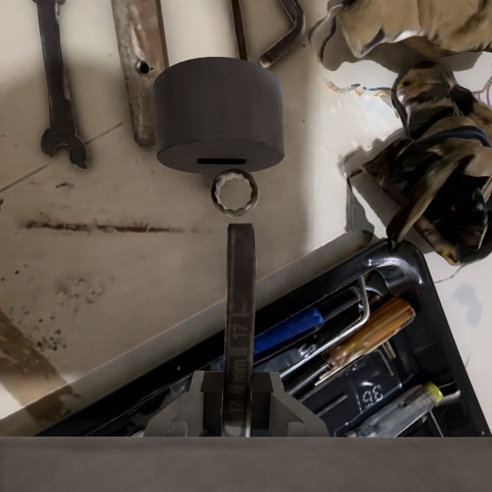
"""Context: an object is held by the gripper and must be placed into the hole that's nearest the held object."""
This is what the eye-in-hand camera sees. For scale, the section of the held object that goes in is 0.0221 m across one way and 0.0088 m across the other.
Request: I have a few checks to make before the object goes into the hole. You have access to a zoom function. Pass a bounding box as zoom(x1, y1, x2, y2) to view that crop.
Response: zoom(140, 100, 410, 370)
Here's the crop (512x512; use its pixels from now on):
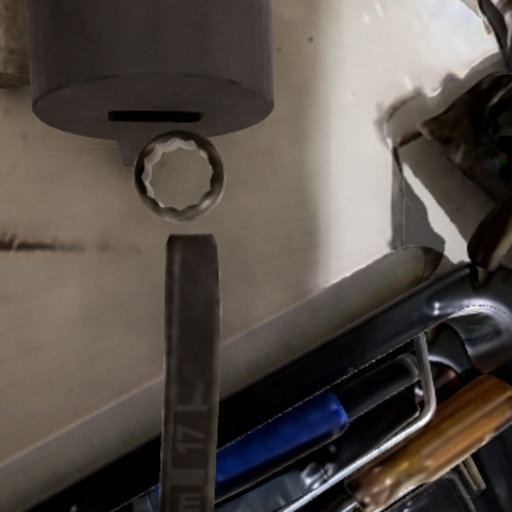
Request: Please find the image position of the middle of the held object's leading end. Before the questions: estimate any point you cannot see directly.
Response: (180, 131)
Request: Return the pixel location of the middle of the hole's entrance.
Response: (155, 116)
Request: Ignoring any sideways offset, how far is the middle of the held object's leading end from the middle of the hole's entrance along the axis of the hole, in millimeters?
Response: 5 mm
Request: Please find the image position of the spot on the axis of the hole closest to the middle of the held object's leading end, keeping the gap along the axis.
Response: (156, 136)
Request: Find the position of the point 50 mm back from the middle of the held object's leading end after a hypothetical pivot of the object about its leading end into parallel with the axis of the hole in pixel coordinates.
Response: (188, 335)
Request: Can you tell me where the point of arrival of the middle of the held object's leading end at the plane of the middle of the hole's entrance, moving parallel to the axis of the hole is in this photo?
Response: (179, 111)
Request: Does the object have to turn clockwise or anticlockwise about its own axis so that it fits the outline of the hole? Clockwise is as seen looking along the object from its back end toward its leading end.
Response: clockwise
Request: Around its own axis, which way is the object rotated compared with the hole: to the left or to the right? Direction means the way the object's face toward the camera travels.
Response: left
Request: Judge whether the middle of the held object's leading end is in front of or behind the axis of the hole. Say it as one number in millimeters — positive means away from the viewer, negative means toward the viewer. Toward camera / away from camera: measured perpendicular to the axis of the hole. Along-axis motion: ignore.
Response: -5
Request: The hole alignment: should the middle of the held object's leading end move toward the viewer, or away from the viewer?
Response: away
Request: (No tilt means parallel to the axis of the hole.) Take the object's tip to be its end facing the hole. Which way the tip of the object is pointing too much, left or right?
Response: It points too much to the right.
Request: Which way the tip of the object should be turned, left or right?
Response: It should be turned to the left.
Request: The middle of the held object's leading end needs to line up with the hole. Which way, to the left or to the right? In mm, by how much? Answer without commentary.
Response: left, 6 mm
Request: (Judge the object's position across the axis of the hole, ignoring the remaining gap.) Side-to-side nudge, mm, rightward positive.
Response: -6 mm
